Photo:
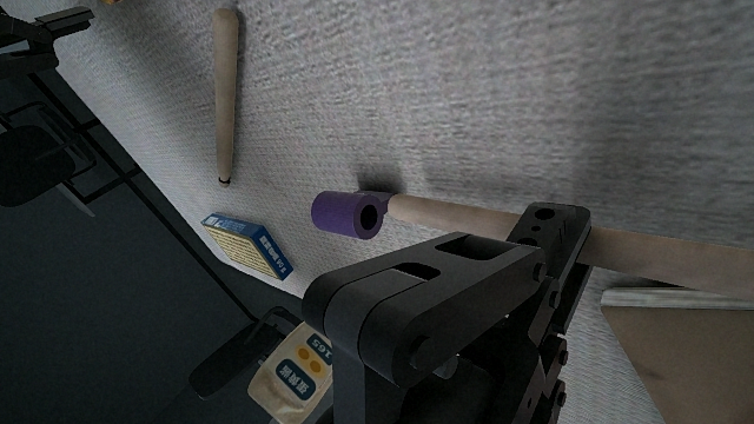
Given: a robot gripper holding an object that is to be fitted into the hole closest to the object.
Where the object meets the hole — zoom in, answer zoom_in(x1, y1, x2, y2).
zoom_in(320, 120, 480, 280)
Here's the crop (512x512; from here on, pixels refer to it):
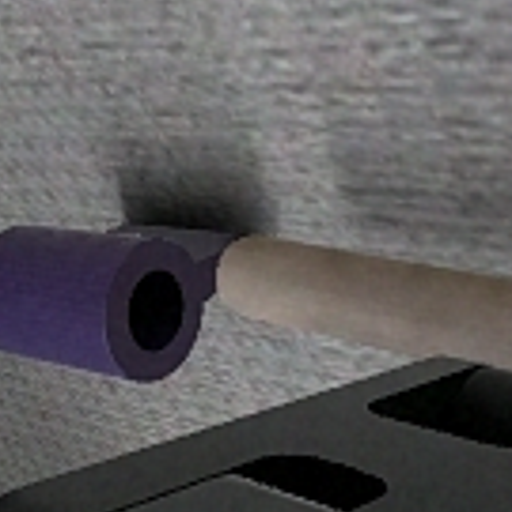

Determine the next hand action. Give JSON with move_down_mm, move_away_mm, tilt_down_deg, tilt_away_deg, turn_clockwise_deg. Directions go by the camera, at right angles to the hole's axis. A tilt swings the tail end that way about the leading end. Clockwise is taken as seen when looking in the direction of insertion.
{"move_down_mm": 9.4, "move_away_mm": 2.4, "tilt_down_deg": -3, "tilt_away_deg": 4, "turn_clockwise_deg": 0}

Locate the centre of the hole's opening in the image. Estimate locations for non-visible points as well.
x=156, y=310

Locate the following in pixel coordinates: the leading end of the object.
x=234, y=272

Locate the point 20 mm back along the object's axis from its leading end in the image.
x=320, y=287

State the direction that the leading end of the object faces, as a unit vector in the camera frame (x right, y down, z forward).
[-0.69, -0.15, 0.71]

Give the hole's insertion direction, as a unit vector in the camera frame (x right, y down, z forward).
[-0.75, -0.11, 0.66]

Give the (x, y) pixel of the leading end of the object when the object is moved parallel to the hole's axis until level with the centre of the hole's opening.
x=155, y=262
